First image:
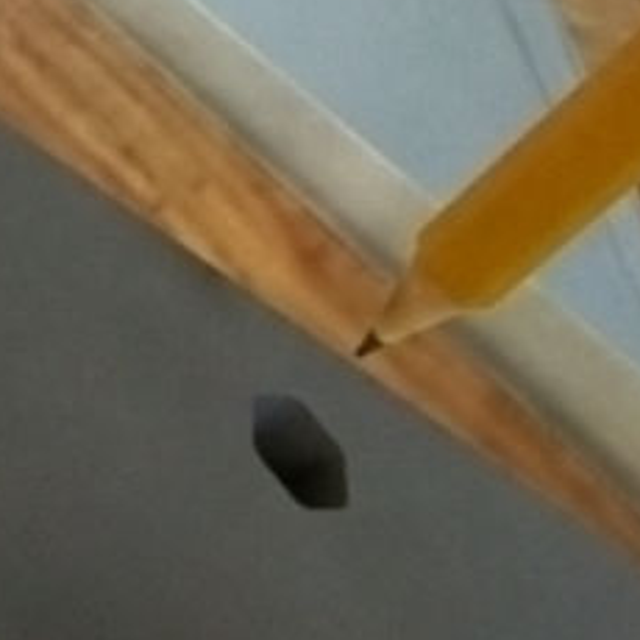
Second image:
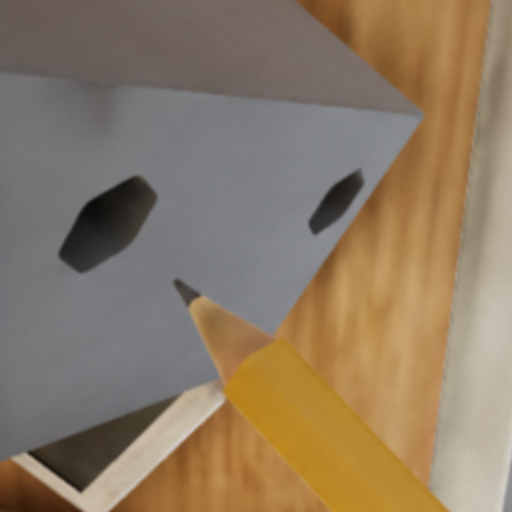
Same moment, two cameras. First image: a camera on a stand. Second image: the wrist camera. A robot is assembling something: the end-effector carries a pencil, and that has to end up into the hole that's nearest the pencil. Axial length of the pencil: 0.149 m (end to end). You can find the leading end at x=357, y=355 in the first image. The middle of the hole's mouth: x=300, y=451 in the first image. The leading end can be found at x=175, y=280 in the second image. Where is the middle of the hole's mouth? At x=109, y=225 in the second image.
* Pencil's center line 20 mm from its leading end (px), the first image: x=528, y=204
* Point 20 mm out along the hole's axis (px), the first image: x=485, y=329
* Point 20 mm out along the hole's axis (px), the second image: x=264, y=363
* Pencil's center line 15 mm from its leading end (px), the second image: x=282, y=395
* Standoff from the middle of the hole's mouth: 9.8 mm
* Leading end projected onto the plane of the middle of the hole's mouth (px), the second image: x=96, y=210
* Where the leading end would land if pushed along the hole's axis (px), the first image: x=271, y=414

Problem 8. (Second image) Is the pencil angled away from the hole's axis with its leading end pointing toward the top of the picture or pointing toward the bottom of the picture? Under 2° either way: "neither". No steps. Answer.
Up

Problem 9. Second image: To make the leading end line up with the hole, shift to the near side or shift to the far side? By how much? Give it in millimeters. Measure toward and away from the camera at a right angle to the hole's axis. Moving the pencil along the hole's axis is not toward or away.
3.9 mm to the far side

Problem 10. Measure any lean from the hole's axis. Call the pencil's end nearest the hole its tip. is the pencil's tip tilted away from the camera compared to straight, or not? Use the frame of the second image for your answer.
yes

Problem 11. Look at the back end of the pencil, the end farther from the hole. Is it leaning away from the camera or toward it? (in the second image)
Toward it

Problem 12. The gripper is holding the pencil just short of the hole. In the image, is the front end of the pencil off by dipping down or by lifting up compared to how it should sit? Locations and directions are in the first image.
down

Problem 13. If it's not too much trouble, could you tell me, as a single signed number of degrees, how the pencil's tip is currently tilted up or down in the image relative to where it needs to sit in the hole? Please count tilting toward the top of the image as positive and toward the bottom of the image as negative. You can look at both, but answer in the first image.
-6°

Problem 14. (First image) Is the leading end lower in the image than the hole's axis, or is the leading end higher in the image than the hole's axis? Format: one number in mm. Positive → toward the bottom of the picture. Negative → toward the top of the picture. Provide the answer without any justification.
-3.9

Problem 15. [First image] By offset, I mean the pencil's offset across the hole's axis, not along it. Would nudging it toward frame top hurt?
Yes
